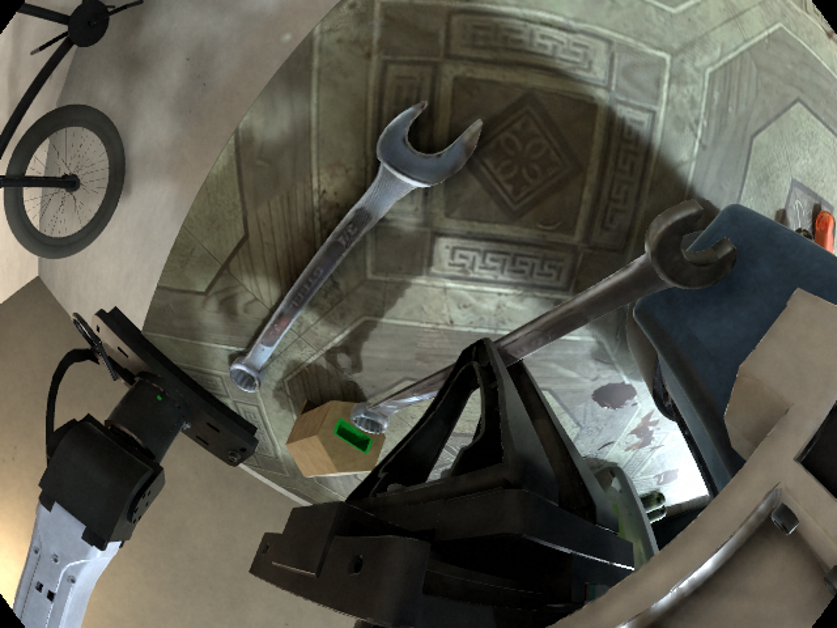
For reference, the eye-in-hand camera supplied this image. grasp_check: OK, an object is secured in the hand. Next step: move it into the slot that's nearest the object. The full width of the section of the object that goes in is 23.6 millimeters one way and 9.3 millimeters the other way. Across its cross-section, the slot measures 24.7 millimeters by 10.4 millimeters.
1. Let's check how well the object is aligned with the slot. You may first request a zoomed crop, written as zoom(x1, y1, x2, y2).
zoom(320, 320, 520, 520)
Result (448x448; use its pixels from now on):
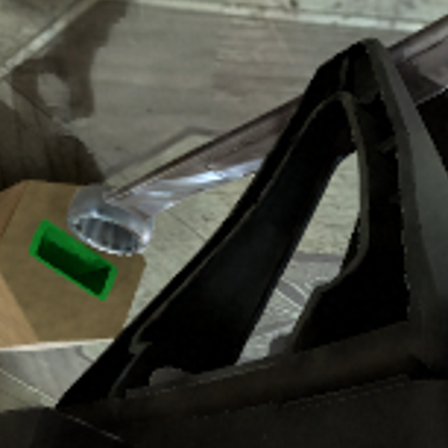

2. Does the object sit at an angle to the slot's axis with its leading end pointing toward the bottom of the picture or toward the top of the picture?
Down

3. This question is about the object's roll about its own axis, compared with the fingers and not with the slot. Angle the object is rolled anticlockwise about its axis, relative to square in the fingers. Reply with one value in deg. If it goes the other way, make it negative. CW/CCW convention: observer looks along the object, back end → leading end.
3

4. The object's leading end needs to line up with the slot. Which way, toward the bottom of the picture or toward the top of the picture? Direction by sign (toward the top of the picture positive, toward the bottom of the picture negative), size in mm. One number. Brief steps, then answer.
Leading end at (88, 229), slot at (74, 261)
Gap along the axis ≈ 11.0 mm
Pushed straight in, it lands at (68, 236)
Its miss has a component of 25.6 px toward the top of the picture
Scale that way ≈ 3.43 px/mm
Offset = 25.6 / 3.43 = 7.5 mm
=> -7.5

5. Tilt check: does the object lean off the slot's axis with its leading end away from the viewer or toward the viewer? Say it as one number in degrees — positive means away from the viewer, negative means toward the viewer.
3

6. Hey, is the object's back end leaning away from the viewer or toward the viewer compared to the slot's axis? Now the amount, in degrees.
3° toward
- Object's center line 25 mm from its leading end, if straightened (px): (142, 210)
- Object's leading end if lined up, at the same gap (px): (95, 255)
